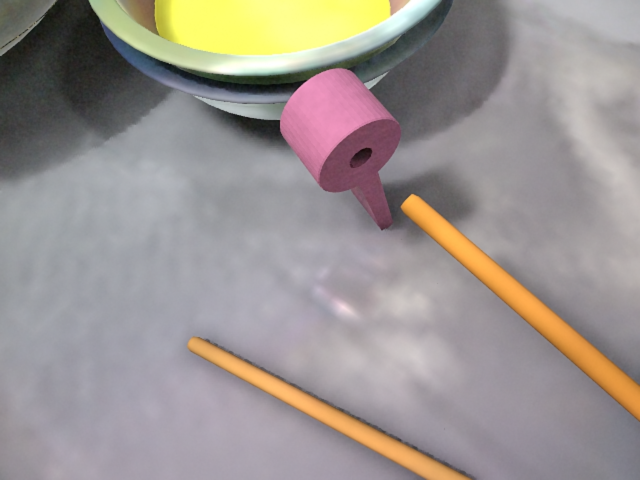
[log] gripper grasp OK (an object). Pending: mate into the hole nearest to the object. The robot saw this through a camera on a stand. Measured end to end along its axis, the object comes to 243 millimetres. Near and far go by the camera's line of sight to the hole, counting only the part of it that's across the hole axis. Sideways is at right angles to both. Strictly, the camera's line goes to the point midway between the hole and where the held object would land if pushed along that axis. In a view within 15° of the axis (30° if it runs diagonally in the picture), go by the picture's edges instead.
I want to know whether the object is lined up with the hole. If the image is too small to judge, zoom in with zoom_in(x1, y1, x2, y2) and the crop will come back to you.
zoom_in(290, 110, 480, 300)
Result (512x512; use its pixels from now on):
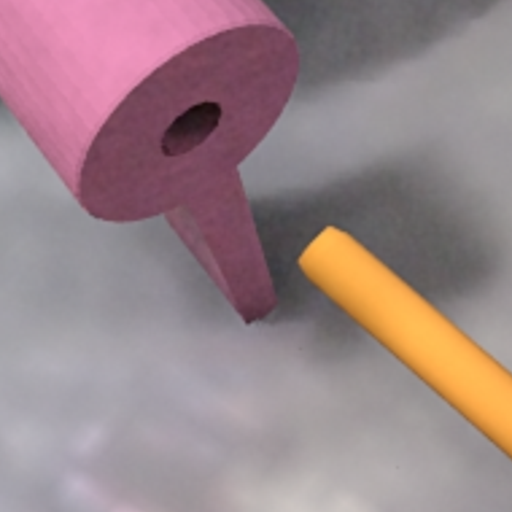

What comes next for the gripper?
Tilt the object's rear end 9° left and 14° to the near side, pivoting on its leading end. Move the object 2.5 mm left and 5.4 mm to the far side. Then slide it straight in.
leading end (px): (314, 244)
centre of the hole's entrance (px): (191, 129)
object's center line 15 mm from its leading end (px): (418, 335)
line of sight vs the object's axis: 83°
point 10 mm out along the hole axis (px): (238, 186)
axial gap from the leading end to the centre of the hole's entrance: 23.9 mm
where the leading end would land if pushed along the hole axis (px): (193, 98)
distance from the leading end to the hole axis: 5.9 mm
